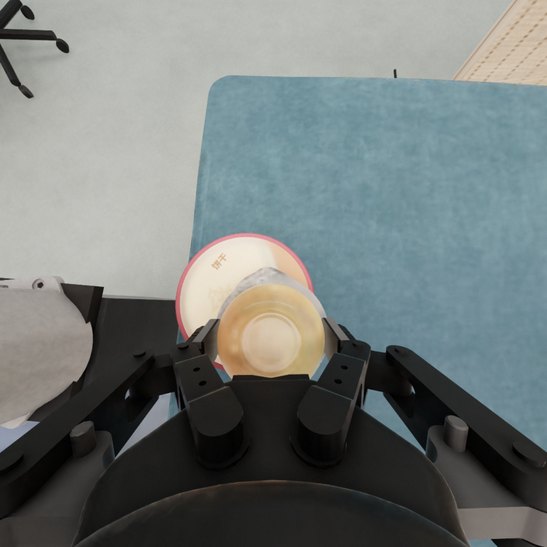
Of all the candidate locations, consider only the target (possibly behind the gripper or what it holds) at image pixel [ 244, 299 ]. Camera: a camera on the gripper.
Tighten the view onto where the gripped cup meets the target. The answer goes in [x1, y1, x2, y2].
[140, 170, 460, 490]
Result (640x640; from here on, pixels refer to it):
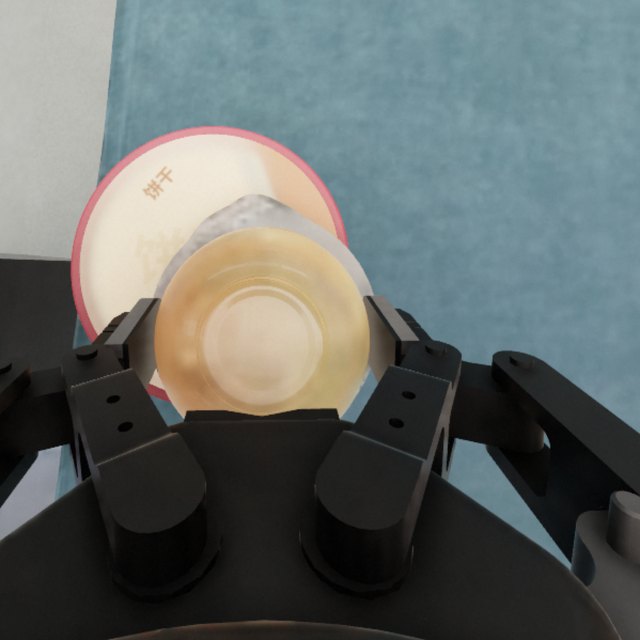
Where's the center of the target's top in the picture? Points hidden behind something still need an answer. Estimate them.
(210, 259)
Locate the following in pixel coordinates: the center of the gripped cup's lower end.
(261, 311)
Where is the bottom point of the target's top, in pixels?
(206, 408)
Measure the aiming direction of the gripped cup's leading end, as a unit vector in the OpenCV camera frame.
[0.00, 0.19, 0.98]
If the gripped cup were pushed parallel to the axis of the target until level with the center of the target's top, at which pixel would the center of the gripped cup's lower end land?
(262, 310)
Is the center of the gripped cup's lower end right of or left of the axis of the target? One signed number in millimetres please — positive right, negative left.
22.2
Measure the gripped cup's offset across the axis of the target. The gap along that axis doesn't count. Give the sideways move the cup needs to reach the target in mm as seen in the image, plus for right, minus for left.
-22.2 mm
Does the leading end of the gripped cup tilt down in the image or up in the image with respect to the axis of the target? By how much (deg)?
down, 2°
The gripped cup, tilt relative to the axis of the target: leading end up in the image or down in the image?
down
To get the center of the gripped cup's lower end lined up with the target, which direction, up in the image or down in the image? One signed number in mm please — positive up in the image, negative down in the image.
21.1
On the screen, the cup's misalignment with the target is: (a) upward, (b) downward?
(b) downward
